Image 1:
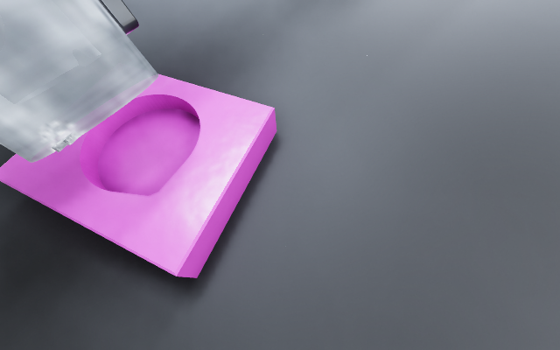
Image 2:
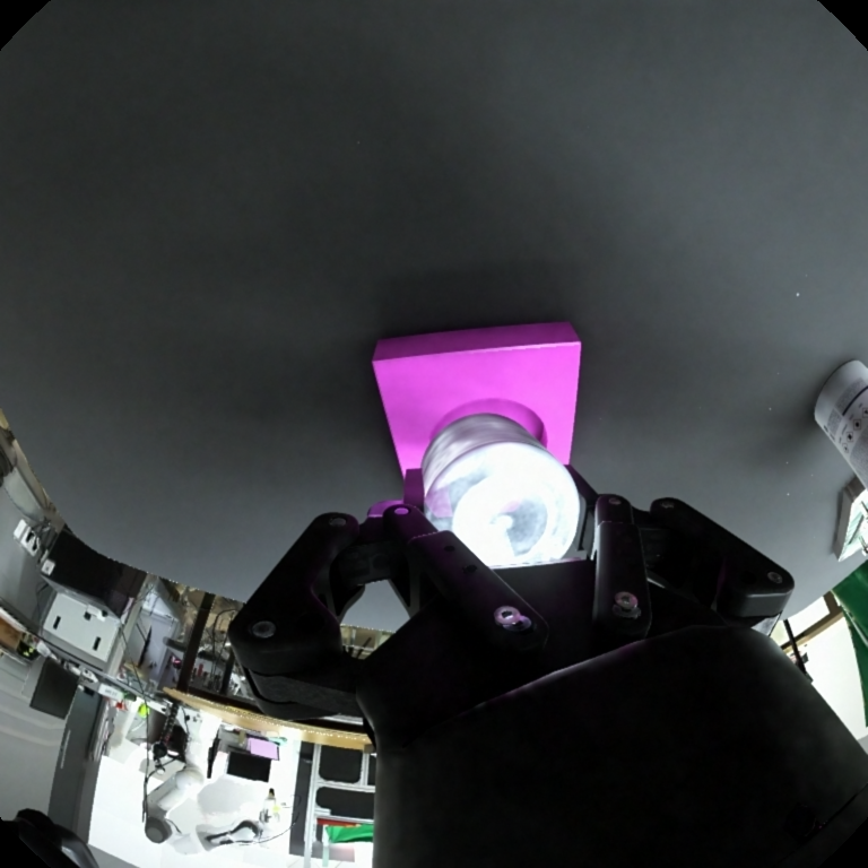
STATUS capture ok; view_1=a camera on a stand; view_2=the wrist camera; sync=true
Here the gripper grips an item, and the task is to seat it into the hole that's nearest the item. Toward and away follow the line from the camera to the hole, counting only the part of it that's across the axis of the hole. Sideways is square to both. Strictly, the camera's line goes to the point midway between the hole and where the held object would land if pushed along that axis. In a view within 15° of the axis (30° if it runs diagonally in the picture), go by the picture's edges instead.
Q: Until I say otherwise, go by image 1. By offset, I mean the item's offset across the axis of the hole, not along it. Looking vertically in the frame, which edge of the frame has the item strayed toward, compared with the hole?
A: The bottom edge
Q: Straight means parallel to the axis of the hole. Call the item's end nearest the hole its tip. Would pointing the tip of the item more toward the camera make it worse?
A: Yes
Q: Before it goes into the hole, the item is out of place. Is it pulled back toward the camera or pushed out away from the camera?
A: Pushed out
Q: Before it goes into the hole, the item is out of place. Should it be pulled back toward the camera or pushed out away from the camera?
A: Pulled back
